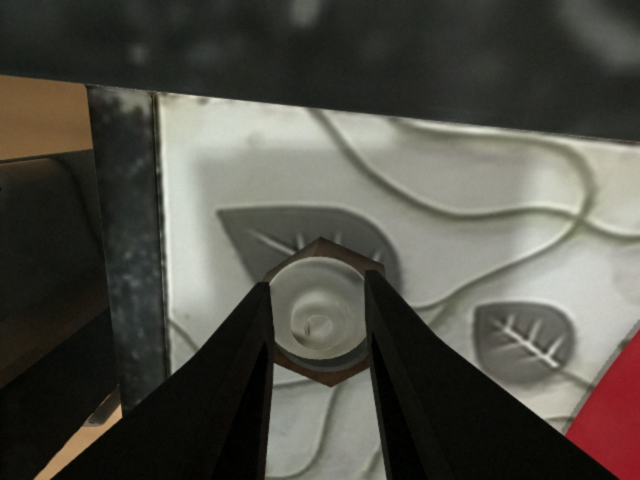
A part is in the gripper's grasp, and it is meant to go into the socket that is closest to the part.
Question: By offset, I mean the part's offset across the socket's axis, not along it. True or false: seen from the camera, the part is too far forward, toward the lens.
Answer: True
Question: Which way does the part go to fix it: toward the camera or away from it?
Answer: Away from the camera, 14.1 mm.
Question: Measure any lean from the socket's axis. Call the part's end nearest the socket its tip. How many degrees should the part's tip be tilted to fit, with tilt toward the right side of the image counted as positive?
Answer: 6°
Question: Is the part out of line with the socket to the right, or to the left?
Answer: left
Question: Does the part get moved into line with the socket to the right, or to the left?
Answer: right
